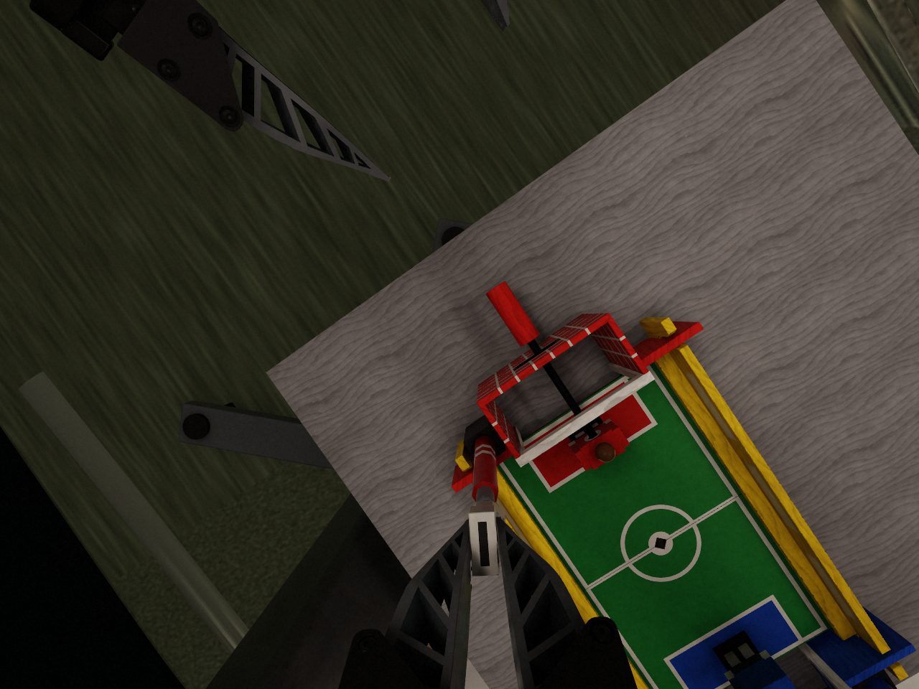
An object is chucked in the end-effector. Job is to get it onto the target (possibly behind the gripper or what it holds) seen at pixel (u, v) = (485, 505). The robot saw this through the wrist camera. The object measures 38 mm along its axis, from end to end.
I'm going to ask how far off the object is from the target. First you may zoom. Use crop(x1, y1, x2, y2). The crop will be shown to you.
crop(440, 470, 540, 570)
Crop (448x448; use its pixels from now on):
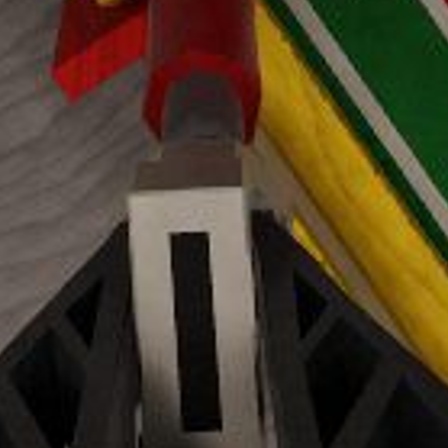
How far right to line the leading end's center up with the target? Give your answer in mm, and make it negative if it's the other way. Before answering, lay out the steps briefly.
Leading end at (206, 228), target at (203, 159)
Gap along the axis ≈ 13.6 mm
Pushed straight on, it lands at (205, 166)
Its miss has a component of 2.0 px right
Scale that way ≈ 10.03 px/mm
Offset = 2.0 / 10.03 = 0.2 mm
So: -0.2
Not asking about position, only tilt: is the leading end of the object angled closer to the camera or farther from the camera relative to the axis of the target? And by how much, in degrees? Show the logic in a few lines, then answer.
If it were straight, the object would be seen about 25° from end-on
It's seen about 11° from end-on
Its tail end leans 25 - 11 = 14° closer to the camera, so its leading end points farther from the camera
So: Farther, 14 degrees
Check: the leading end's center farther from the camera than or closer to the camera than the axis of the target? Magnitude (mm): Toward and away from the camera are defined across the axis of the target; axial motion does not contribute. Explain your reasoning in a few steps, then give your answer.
Leading end at (206, 228), target at (203, 159)
Gap along the axis ≈ 13.6 mm
Pushed straight on, it lands at (205, 166)
Its miss has a component of 7.0 px farther from the camera
Scale that way ≈ 9.77 px/mm
Offset = 7.0 / 9.77 = 0.7 mm
So: Farther, 0.7 mm
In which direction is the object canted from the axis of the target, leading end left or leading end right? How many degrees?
Right, 1 degree
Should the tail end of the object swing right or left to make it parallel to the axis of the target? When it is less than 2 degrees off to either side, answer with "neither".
neither
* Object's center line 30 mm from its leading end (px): (198, 305)
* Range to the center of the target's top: 21.4 cm
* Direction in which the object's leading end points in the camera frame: [0.08, 0.18, 0.98]
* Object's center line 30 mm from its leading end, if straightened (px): (209, 403)
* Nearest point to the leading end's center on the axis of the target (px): (204, 220)
